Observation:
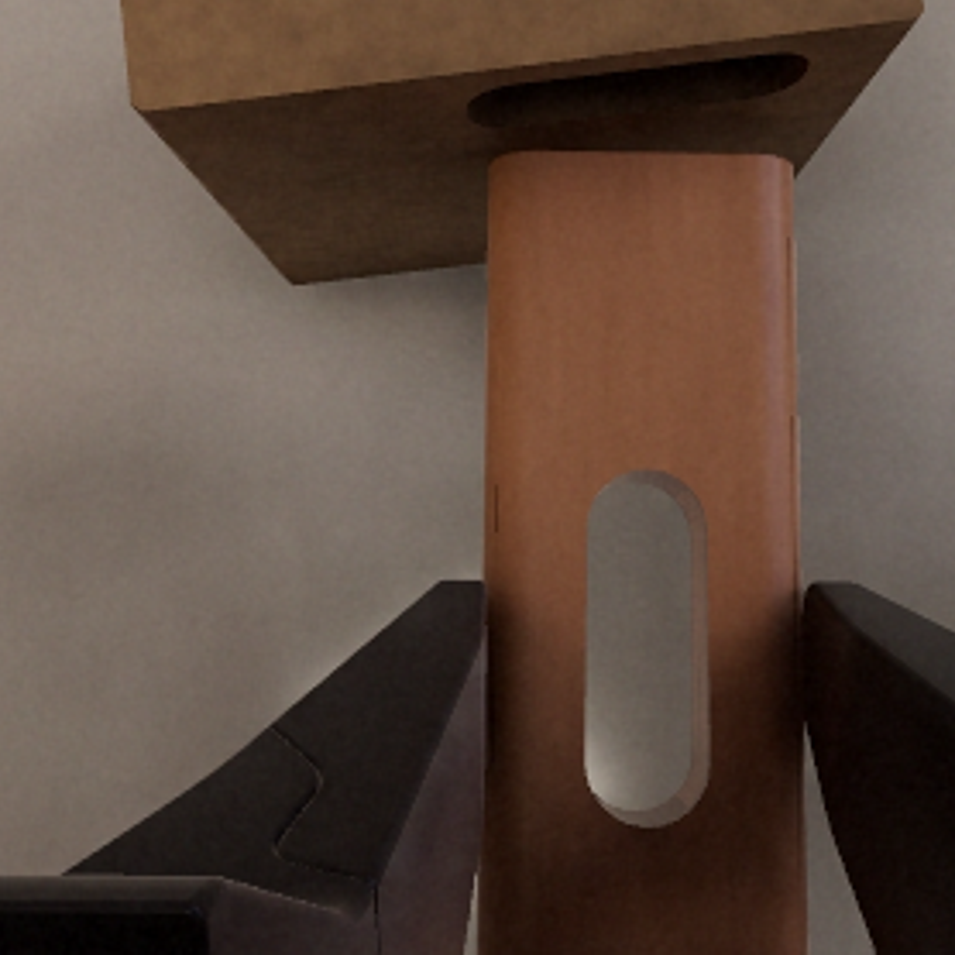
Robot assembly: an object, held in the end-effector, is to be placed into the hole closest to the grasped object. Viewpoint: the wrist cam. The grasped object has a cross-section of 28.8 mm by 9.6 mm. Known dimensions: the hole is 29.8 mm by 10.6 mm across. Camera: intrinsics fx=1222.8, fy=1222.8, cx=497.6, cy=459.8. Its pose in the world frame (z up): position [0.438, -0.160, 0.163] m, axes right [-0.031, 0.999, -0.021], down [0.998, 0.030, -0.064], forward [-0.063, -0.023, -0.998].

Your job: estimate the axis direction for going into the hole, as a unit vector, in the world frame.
[-0.99, -0.15, 0.00]
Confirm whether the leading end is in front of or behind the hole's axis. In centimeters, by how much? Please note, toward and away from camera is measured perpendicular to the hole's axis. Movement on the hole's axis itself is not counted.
behind, 1.04 cm
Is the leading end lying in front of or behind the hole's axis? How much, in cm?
behind, 1.04 cm
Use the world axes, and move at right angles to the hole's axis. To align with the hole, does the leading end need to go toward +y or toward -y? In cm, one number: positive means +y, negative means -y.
-0.08
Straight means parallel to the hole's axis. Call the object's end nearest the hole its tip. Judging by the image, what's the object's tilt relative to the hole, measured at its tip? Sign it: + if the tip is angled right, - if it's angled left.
7°
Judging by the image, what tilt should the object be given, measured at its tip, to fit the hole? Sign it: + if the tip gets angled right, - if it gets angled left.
-7°
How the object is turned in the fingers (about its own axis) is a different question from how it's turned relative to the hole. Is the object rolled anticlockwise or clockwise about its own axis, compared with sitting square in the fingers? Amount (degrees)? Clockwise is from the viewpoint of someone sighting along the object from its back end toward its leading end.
0°
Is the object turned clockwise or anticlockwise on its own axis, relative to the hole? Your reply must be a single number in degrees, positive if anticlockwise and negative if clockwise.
-1
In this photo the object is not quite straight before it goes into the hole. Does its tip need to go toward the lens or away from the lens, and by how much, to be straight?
Toward the lens, 5°
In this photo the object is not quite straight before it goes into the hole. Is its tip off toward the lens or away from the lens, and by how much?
Away from the lens, 5°
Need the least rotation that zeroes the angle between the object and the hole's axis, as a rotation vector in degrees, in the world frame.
[-1, 4, 7]
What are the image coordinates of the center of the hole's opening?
(636, 92)
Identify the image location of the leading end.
(639, 171)
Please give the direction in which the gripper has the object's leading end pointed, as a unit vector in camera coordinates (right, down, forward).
[0.01, -0.99, 0.14]
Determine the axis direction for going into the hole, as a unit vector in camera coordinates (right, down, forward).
[-0.12, -0.99, 0.07]
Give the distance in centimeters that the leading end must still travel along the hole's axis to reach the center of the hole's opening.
0.40 cm
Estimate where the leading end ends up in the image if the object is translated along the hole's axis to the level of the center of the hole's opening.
(634, 130)
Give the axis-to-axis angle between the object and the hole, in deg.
9°
